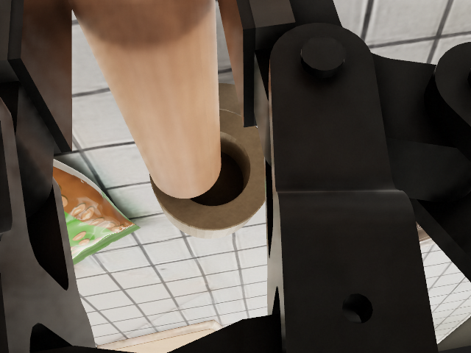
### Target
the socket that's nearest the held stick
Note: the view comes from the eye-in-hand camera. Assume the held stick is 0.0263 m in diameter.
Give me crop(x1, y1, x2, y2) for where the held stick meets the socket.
crop(50, 60, 300, 310)
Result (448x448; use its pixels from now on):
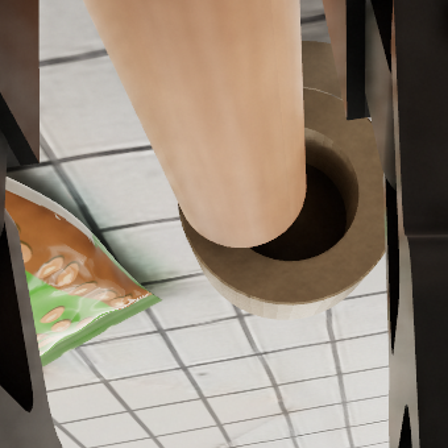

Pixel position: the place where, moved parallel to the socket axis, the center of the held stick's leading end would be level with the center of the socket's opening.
(243, 193)

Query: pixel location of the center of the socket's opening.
(290, 192)

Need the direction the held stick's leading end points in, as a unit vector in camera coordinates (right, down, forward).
[-0.01, 0.28, 0.96]

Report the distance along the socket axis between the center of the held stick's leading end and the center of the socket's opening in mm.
Hard to tell when looking along the axis: probably 0 to 8 mm. A look from the side would help.

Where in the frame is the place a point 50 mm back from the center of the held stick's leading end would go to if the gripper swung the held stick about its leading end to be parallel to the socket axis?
(236, 124)

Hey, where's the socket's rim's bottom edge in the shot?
(289, 261)

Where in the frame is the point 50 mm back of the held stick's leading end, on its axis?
(219, 93)

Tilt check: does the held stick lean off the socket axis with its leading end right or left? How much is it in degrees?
right, 3°

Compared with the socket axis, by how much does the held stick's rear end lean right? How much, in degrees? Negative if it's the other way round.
-3

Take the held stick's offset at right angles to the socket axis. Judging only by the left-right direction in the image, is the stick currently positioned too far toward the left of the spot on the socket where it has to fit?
Yes

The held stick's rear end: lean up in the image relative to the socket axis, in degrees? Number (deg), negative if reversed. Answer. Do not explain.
6

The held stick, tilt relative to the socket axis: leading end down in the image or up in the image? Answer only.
down

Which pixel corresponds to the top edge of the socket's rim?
(290, 125)

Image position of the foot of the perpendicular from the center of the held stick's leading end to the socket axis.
(291, 187)

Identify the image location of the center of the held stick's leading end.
(242, 188)
